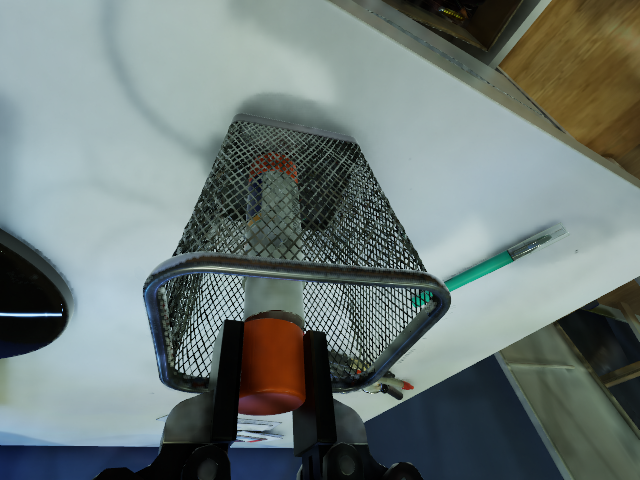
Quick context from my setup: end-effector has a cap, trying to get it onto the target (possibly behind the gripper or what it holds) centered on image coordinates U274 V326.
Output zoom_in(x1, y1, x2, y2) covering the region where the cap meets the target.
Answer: zoom_in(220, 280, 360, 420)
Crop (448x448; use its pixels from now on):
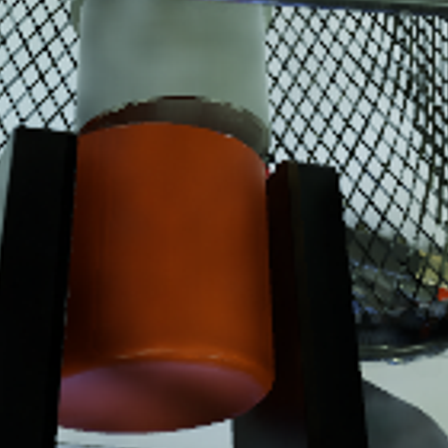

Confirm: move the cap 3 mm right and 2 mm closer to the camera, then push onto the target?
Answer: Yes. It's already straight, so go ahead.
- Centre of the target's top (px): (173, 147)
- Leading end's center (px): (152, 178)
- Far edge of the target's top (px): (172, 192)
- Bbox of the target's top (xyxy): [74, 96, 271, 191]
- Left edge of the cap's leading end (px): (35, 181)
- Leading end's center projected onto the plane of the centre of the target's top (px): (152, 155)
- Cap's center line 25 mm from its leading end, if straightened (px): (150, 397)
